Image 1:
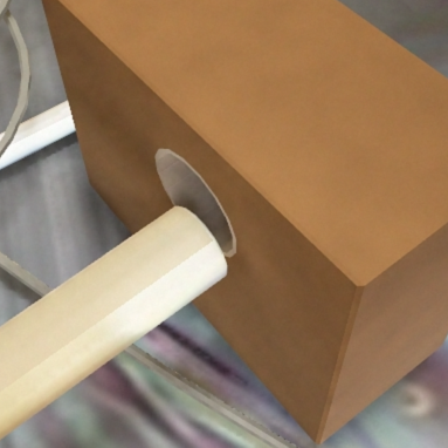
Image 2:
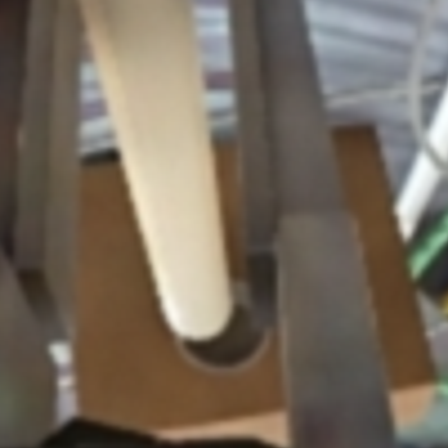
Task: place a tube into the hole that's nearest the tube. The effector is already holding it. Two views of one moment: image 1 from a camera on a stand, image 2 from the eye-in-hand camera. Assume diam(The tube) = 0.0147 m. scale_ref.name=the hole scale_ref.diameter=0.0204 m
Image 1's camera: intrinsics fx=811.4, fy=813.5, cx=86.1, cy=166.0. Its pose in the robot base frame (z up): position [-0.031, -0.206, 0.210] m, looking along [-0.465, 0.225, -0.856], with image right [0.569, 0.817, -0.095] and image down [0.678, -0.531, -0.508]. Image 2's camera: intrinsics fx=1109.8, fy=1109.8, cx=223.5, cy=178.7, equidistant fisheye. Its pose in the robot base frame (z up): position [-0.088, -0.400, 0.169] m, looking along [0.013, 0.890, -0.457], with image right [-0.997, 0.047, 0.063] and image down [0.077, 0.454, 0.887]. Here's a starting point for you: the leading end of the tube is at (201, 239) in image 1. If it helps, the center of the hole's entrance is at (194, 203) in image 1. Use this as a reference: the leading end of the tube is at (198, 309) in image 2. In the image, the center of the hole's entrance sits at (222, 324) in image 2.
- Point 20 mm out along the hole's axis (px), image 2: (218, 293)
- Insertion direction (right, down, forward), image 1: [0.82, -0.53, 0.23]
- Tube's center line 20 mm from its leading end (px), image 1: (109, 305)
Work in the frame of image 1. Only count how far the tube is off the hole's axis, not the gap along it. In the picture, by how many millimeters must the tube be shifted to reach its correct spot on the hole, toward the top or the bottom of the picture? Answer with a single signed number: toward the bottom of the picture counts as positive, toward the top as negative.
-6.0 mm
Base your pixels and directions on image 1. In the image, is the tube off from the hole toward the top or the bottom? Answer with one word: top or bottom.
bottom
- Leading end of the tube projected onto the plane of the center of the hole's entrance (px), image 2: (199, 312)
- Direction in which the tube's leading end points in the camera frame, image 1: [0.82, -0.53, 0.23]
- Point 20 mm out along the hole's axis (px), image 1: (101, 267)
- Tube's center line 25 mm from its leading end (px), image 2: (190, 267)
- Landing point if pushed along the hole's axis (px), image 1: (212, 232)
